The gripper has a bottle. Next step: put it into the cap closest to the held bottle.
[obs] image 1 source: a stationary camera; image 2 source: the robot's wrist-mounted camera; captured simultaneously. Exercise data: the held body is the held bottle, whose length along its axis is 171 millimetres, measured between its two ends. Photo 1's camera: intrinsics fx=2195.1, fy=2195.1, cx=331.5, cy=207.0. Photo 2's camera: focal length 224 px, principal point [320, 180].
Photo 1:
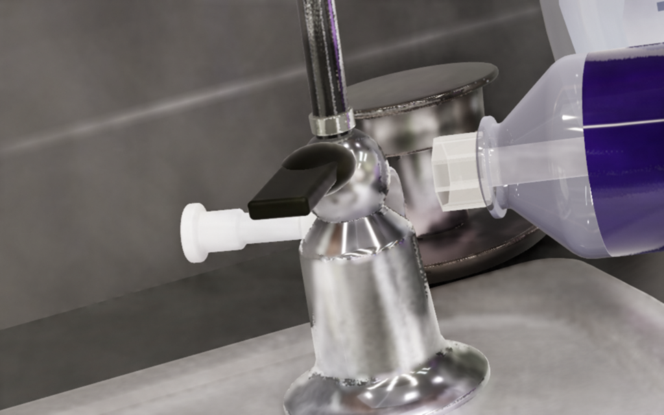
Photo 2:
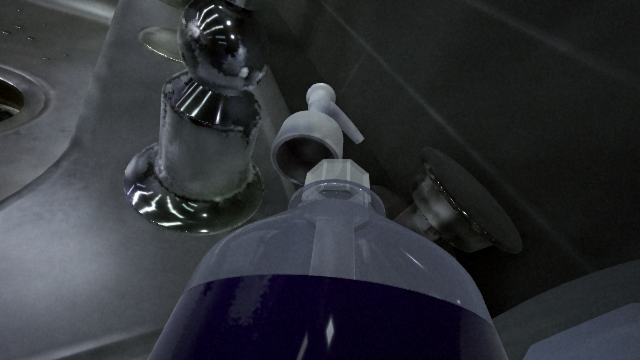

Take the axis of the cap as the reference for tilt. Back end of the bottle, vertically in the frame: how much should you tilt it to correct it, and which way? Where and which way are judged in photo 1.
3°, down
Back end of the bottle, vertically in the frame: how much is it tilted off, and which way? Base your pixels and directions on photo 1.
3°, up
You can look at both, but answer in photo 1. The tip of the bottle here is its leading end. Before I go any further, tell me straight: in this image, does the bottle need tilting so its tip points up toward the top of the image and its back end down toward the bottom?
Yes
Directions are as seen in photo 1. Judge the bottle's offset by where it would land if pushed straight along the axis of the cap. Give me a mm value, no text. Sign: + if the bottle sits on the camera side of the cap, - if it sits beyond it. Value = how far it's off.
-6.5
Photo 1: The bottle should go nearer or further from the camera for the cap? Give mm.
Nearer, 6.5 mm.
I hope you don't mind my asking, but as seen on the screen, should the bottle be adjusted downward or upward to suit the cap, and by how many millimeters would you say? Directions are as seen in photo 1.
Downward, 9.5 mm
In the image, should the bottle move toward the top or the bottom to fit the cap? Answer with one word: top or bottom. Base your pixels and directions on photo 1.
bottom
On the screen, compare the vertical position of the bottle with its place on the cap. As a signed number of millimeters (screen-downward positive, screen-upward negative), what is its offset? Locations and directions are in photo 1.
-9.5 mm
